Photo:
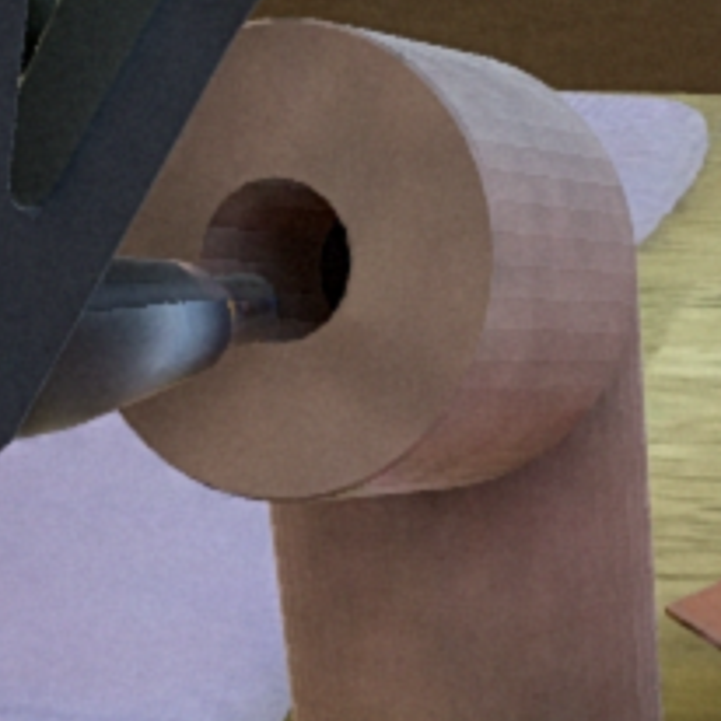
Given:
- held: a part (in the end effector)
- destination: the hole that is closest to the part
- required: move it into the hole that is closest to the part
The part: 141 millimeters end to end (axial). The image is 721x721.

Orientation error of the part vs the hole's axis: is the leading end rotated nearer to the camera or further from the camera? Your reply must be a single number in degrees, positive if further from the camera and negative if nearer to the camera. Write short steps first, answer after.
If it were straight, the part would be seen about 29° from end-on
It's seen about 27° from end-on
Its rear end leans 29 - 27 = 2° nearer to the camera, so its leading end points further from the camera
So: 2

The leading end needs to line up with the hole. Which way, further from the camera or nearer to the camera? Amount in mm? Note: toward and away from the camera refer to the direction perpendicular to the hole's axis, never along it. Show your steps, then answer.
Leading end at [247, 308], hole at [275, 260]
Gap along the axis ≈ 2.5 mm
Pushed straight in, it lands at [262, 308]
Its miss has a component of 10.0 px further from the camera
Scale that way ≈ 11.3 px/mm
Offset = 10.0 / 11.3 = 0.9 mm
So: 0.9 mm nearer

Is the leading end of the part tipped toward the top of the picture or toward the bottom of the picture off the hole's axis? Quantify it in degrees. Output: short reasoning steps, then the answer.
Leading end at [247, 308]
20 mm back along its center line: [121, 323]
If it were straight, that would be at [111, 304]
The difference has a component of 18.3 px toward the bottom of the picture
At about 14.11 px/mm, that's 18.3 / 14.11 = 1.3 mm
Its rear end leans asin(1.3 / 20) = 4° that way, so its leading end points toward the top of the picture
So: 4° up
